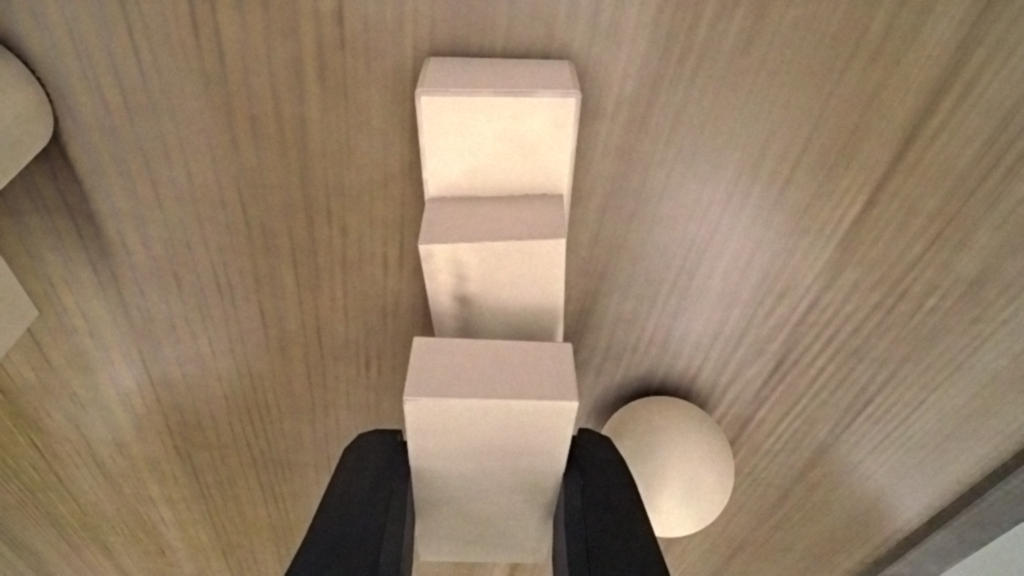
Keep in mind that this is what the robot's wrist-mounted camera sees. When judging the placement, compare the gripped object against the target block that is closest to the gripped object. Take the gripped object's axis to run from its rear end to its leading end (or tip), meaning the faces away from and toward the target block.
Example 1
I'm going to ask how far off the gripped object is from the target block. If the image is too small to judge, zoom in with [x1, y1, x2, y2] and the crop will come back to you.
[250, 150, 650, 550]
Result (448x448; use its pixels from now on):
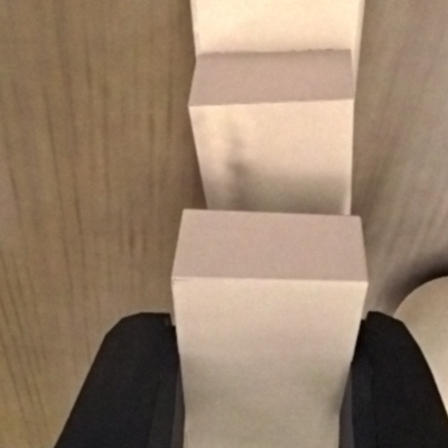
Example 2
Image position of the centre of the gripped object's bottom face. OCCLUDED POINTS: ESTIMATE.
[266, 319]
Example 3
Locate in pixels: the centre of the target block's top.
[279, 221]
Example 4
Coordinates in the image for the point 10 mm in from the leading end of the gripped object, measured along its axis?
[265, 365]
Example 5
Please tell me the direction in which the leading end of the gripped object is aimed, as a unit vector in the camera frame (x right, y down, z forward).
[-0.01, -0.66, 0.75]
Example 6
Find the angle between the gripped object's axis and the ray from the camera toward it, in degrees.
55
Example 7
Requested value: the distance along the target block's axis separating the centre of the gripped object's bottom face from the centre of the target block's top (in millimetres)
14
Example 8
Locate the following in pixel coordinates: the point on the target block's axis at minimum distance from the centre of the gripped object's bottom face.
[280, 279]
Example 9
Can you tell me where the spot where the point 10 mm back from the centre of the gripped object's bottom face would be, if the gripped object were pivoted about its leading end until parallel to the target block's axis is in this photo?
[266, 366]
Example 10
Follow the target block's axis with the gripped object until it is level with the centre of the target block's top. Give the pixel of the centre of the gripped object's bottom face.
[266, 262]
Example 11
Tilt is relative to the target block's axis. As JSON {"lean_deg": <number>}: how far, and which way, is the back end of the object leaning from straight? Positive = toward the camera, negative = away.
{"lean_deg": 2}
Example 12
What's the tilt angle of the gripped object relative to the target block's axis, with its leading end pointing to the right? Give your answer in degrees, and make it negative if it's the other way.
+1
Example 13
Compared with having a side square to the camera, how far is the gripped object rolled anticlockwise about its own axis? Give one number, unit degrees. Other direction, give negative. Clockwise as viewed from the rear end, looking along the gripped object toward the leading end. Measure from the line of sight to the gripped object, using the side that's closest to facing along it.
-1
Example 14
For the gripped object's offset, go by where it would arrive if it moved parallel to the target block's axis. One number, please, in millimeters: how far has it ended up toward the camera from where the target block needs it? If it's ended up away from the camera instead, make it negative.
-13 mm
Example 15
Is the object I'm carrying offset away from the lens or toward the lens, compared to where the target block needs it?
It's offset away from the lens.
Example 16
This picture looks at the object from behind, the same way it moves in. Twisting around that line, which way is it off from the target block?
Clockwise.
